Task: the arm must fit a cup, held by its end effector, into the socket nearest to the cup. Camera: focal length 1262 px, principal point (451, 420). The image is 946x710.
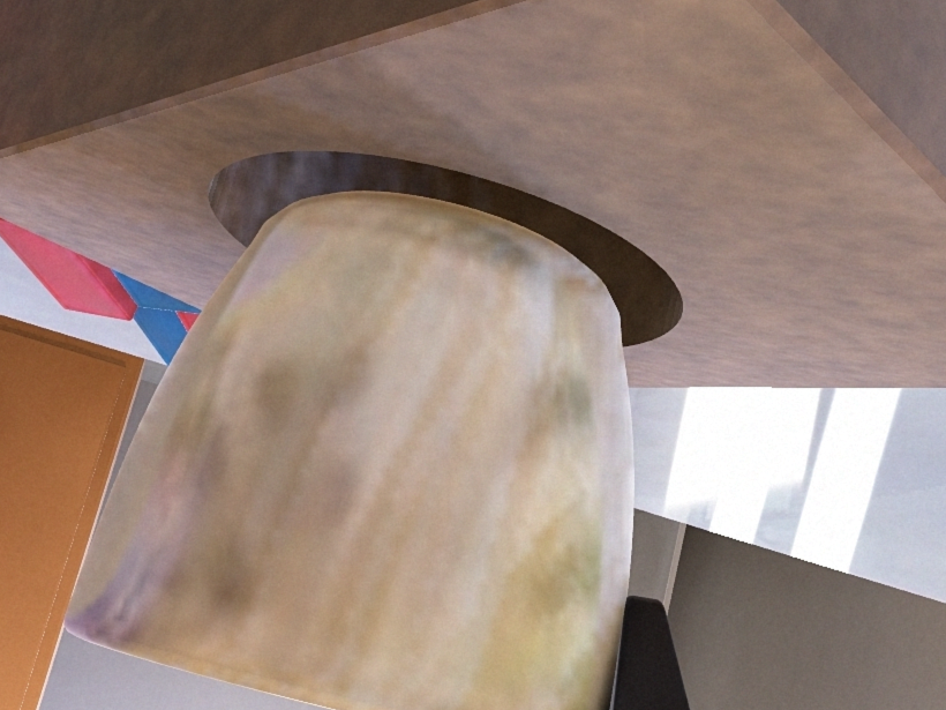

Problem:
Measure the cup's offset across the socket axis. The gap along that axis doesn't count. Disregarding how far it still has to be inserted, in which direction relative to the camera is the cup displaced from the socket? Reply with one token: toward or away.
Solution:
toward
